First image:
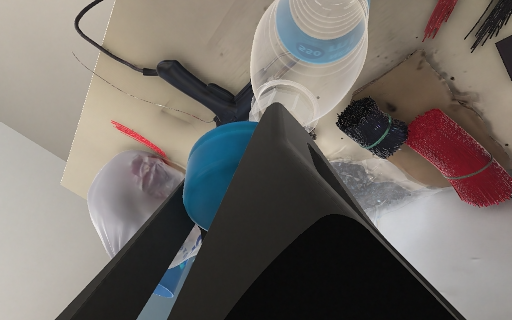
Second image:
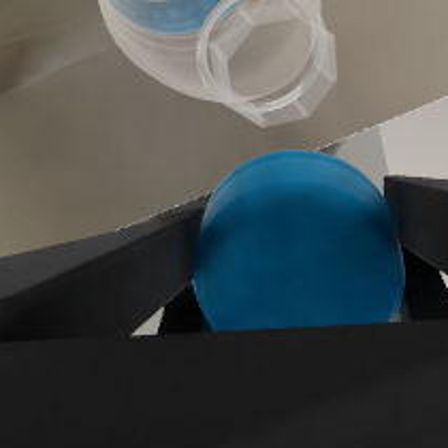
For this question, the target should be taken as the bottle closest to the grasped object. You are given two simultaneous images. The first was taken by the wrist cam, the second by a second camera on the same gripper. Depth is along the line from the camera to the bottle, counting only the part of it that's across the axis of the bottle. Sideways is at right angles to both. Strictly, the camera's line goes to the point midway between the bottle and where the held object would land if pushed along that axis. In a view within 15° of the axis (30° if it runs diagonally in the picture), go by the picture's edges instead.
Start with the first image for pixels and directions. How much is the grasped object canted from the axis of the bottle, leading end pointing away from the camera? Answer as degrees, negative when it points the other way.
10

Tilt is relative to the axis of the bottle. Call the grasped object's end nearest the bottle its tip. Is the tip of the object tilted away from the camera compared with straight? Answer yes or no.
yes

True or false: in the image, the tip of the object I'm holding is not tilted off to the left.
False

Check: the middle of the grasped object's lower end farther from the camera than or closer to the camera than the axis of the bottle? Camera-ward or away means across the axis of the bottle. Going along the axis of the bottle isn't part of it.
Closer

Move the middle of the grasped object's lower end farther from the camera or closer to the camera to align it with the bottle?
Farther
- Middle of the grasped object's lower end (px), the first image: (245, 166)
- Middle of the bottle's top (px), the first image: (277, 129)
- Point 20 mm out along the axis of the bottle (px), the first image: (264, 163)
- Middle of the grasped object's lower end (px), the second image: (297, 238)
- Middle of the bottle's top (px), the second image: (280, 70)
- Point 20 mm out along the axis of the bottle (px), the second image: (315, 110)
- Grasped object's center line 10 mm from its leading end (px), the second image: (297, 269)
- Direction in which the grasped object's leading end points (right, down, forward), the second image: [0.08, -0.27, 0.96]
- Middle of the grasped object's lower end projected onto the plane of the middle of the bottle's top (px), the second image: (238, 137)
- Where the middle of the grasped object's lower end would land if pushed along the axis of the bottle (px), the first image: (277, 94)

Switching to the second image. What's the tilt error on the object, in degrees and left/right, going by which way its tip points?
12° right
